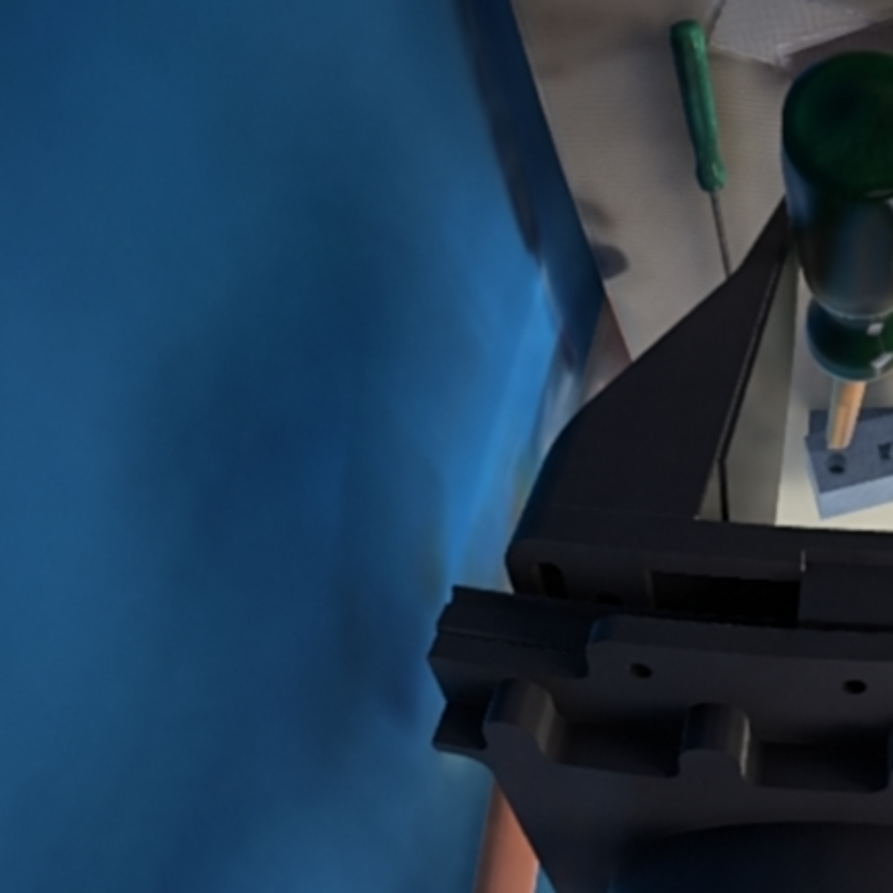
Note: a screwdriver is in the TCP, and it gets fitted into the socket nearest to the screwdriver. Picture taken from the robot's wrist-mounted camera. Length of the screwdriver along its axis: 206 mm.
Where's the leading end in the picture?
(836, 446)
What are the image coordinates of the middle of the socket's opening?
(836, 463)
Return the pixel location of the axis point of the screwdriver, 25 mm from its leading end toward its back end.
(837, 429)
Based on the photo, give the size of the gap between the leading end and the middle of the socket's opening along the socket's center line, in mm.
1.2
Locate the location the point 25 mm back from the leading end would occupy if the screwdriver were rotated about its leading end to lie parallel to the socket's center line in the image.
(837, 422)
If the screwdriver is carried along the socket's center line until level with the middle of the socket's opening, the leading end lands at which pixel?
(836, 447)
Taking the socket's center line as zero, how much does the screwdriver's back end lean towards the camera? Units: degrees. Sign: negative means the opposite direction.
5
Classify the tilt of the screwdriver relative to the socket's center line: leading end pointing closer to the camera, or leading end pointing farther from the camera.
farther
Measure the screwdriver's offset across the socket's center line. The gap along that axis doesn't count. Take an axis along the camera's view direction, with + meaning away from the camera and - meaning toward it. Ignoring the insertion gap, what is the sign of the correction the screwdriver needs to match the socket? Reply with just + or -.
-
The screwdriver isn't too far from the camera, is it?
Yes, it is.
